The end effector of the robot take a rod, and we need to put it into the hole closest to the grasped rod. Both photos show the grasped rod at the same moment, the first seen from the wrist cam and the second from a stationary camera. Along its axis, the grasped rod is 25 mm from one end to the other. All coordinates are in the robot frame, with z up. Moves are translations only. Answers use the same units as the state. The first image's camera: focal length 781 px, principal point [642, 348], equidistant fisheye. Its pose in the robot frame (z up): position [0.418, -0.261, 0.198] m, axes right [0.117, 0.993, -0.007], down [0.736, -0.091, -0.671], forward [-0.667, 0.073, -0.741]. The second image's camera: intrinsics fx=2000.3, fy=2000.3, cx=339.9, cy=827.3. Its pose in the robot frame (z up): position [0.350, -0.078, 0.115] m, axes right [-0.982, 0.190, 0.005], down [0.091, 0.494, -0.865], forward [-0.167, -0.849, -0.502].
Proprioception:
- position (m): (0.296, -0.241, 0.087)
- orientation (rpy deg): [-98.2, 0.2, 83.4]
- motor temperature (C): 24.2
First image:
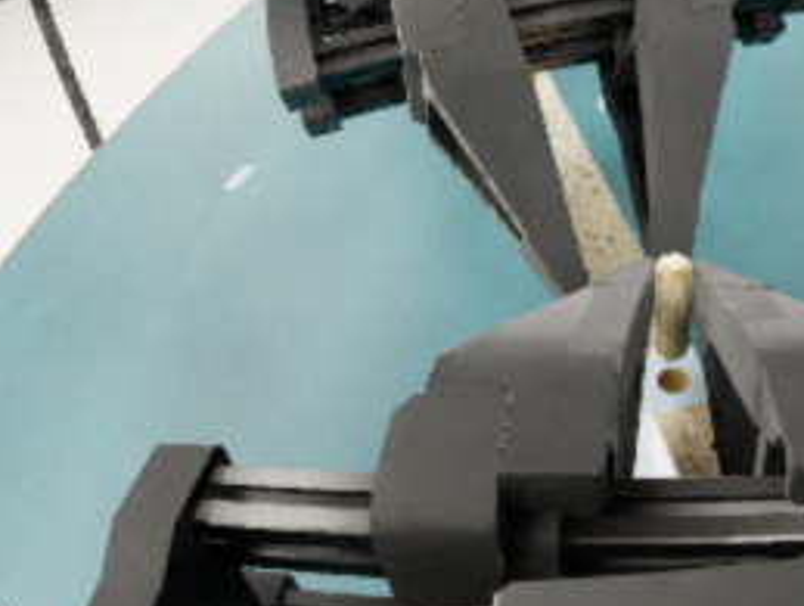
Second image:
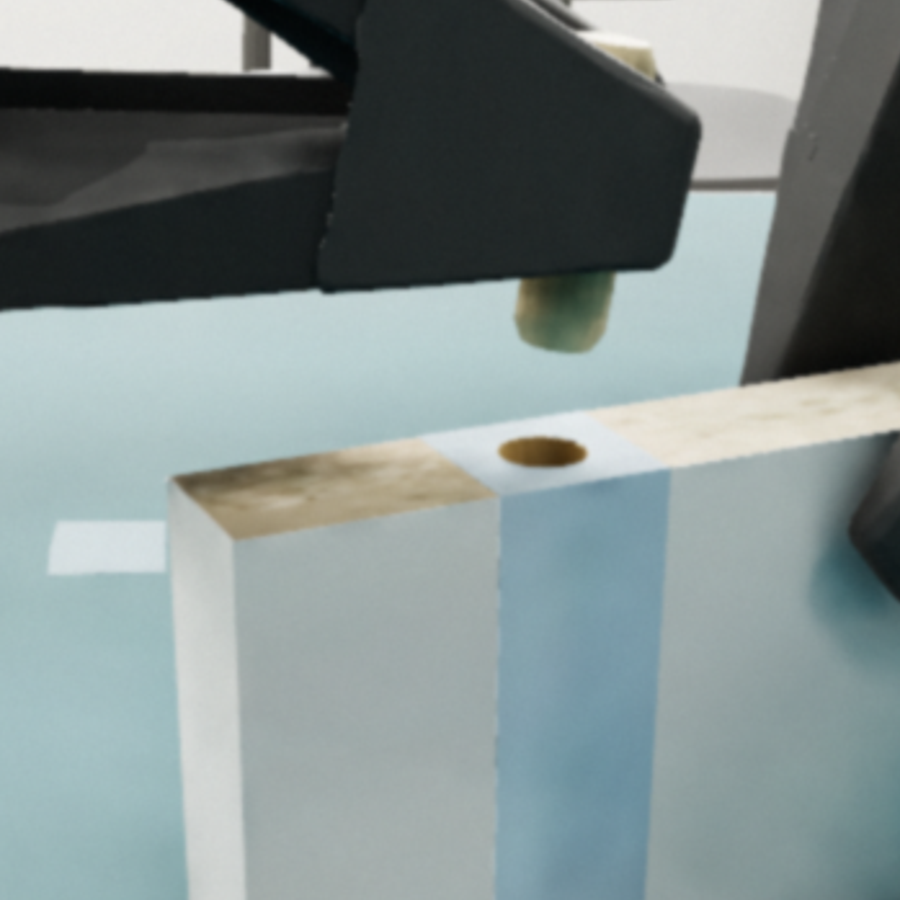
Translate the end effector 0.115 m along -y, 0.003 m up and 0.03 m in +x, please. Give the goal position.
(0.326, -0.356, 0.090)
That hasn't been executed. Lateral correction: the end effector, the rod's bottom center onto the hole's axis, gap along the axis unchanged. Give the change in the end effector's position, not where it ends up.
(0.001, 0.000, 0.000)
